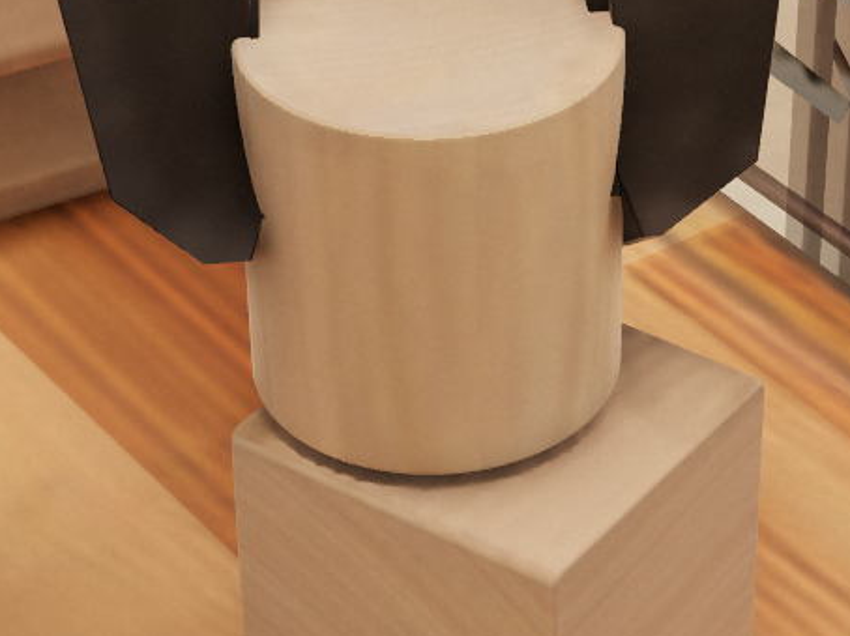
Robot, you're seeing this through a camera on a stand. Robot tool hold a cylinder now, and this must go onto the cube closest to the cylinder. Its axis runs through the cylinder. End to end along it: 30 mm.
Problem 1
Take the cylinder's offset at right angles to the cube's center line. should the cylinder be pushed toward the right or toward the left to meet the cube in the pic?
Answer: toward the right
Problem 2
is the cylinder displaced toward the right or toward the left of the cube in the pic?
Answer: toward the left
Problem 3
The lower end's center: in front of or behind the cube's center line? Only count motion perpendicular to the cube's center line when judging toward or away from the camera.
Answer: Behind
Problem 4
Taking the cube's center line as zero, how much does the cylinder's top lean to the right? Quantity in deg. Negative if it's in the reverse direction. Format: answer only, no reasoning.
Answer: 0
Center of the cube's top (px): (502, 401)
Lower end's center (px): (437, 361)
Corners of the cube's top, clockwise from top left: (225, 429), (457, 247), (770, 375), (555, 579)
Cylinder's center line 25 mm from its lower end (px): (430, 87)
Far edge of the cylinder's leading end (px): (438, 255)
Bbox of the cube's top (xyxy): [225, 247, 770, 579]
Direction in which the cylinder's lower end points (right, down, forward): [-0.05, 0.83, 0.55]
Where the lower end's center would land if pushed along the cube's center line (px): (438, 374)
